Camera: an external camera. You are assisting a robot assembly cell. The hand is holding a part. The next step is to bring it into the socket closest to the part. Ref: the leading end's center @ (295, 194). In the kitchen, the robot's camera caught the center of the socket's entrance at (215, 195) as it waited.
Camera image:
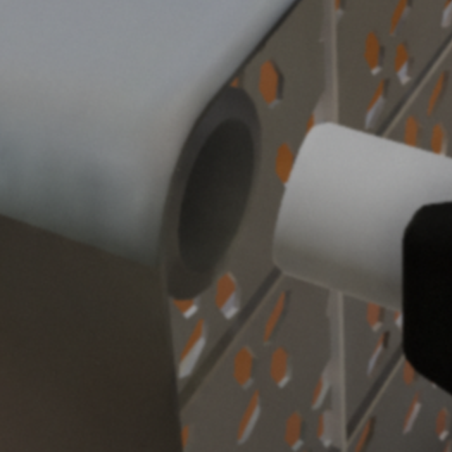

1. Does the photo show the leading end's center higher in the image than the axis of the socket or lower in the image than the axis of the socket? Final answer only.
higher
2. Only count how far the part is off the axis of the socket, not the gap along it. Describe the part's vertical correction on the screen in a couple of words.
Move it down
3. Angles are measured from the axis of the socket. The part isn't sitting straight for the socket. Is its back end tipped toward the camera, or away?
Away
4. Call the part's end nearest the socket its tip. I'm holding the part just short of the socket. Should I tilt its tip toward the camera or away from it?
Away from the camera.
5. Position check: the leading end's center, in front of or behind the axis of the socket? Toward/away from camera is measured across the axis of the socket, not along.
in front
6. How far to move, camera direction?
2.1 mm away from the camera.
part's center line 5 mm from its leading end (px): (353, 212)
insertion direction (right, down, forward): [-0.85, -0.22, 0.48]
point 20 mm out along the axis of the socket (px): (436, 263)
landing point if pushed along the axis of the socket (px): (213, 169)
